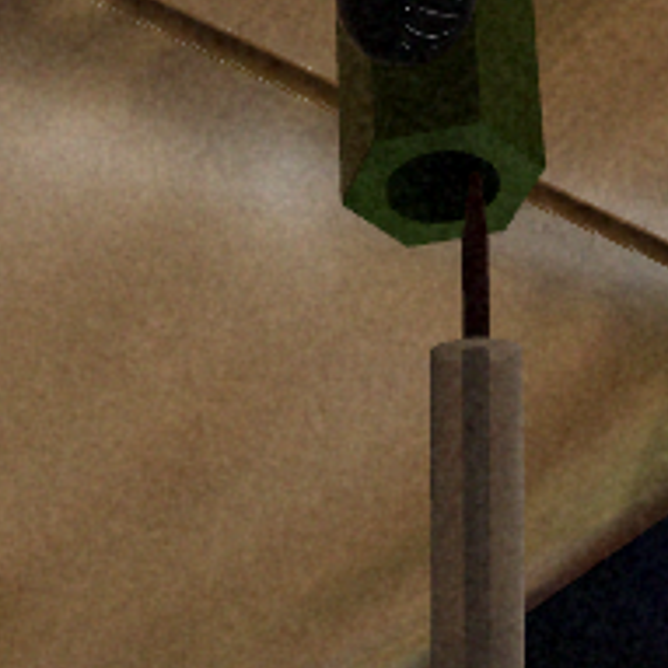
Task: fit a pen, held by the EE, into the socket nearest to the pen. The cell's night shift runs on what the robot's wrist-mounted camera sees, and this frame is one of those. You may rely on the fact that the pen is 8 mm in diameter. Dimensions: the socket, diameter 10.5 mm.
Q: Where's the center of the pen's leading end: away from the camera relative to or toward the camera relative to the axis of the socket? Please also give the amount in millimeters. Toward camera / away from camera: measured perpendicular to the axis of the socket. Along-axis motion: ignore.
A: Toward, 6 mm
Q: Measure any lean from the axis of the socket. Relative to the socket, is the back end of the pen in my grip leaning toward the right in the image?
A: No
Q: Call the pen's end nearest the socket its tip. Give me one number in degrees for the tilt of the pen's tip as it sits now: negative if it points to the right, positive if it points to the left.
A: -3°
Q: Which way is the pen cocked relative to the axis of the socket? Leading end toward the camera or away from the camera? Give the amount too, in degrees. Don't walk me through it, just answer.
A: Toward, 18°
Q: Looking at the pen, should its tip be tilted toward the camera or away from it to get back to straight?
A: away
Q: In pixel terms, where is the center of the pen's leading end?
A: (475, 173)
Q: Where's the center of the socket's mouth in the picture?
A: (442, 188)
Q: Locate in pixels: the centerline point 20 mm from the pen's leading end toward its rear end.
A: (476, 395)
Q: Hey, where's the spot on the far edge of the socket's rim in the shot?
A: (444, 223)
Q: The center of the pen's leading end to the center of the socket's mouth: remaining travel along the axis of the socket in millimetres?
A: 3 mm
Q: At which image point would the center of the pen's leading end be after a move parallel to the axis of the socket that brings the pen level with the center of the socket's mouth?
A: (473, 145)
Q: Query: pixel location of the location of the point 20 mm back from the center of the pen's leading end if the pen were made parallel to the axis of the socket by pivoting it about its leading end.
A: (486, 365)
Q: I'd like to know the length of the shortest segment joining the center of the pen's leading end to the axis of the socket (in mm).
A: 6 mm
